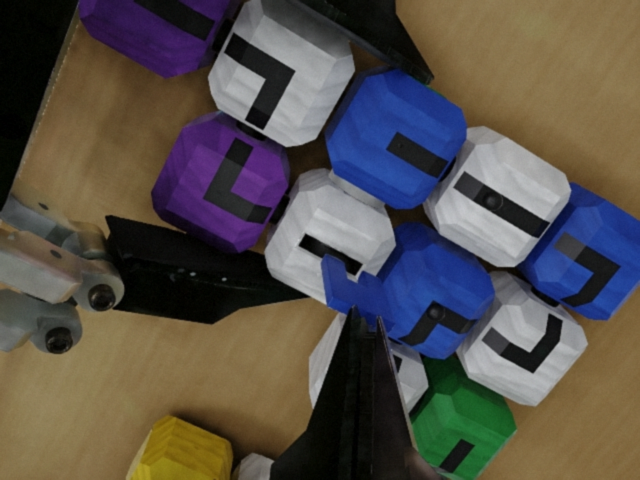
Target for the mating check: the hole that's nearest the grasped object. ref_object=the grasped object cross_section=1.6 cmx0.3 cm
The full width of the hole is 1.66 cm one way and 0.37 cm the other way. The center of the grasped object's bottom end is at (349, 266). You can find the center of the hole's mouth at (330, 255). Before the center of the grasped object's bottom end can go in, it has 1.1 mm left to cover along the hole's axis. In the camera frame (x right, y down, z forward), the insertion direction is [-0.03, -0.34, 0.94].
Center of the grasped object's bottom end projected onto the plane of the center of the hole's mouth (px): (349, 264)
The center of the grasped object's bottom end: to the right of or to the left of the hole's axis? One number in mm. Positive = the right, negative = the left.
4.2
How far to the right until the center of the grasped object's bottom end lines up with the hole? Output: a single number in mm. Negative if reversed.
-4.2
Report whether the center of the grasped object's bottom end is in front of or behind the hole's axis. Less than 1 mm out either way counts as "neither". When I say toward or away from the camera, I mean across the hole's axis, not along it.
Behind
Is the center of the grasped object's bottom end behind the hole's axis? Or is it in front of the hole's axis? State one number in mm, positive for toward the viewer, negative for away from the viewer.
-3.1
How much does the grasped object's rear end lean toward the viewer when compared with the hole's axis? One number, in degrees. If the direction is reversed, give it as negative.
-6.2
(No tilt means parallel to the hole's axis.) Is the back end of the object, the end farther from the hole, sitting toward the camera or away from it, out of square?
Away from it
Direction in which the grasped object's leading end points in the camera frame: [-0.07, -0.44, 0.90]
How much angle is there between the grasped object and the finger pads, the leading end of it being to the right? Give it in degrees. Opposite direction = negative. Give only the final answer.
-14.6
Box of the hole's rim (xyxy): [297, 233, 363, 276]
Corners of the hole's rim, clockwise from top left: (305, 233), (363, 264), (355, 276), (297, 246)
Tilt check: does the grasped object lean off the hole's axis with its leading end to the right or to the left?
Left
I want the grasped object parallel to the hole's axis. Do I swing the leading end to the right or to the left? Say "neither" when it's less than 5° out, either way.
neither
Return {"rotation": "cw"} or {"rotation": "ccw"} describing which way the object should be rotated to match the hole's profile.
{"rotation": "cw"}
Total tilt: 6.4°
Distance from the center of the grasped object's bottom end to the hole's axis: 5.3 mm
